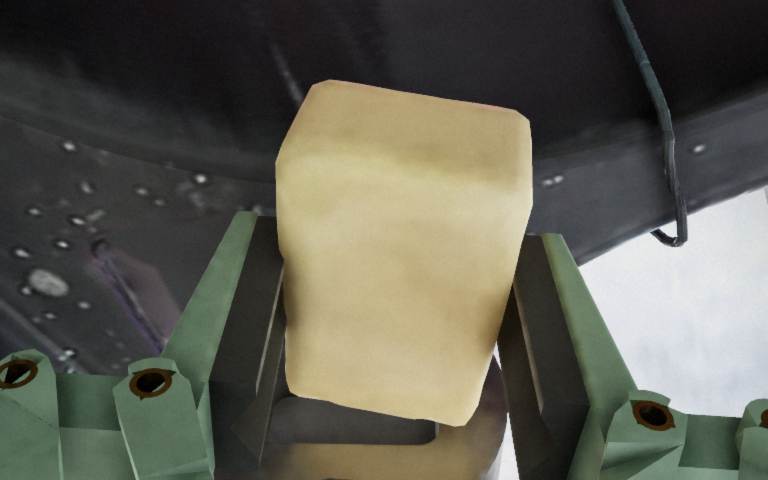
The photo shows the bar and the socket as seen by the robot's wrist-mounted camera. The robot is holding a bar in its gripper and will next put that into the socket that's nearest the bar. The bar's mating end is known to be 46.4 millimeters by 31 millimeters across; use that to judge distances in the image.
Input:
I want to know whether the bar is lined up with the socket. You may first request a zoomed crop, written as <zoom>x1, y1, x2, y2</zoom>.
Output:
<zoom>230, 20, 690, 480</zoom>
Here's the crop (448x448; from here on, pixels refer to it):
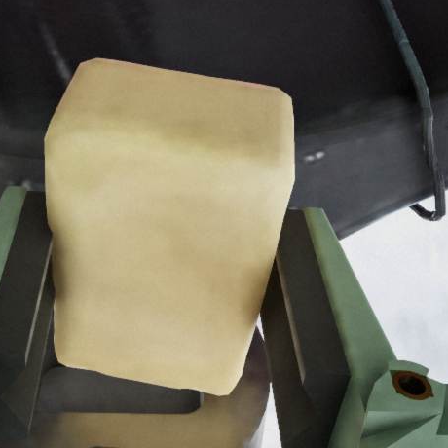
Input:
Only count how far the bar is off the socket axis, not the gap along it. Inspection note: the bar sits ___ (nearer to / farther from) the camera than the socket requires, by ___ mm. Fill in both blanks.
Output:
Nearer to, 1.4 mm
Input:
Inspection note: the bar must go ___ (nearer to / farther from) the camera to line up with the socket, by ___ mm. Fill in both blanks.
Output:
Farther from, 1.4 mm
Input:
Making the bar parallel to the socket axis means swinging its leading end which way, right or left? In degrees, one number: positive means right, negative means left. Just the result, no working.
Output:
+6
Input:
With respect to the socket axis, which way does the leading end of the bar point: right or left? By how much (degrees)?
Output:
Left, 6°
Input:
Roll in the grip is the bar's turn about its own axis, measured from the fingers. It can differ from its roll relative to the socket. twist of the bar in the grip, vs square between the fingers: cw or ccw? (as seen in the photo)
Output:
cw
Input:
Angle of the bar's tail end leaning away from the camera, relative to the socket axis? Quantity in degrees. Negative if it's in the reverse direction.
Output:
-1
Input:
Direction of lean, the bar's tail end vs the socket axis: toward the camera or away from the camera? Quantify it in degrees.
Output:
Toward, 1°
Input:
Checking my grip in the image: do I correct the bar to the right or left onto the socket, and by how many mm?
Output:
Left, 10.0 mm
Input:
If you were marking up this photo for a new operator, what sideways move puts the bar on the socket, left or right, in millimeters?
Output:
Left, 10.0 mm
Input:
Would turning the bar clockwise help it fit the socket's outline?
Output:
No.
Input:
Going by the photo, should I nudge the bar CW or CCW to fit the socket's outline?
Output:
Nudge it 8° CCW.
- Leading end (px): (151, 342)
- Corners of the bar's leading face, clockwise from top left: (83, 289), (237, 316), (229, 401), (57, 369)
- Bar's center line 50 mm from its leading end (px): (170, 192)
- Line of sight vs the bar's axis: 39°
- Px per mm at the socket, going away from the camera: 3.0
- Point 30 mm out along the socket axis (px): (107, 283)
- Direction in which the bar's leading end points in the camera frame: [-0.08, 0.75, 0.66]
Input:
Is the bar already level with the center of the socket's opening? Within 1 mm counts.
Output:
No
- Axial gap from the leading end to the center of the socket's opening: 8.9 mm
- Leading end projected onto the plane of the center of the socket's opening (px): (152, 363)
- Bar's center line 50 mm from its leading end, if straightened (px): (147, 189)
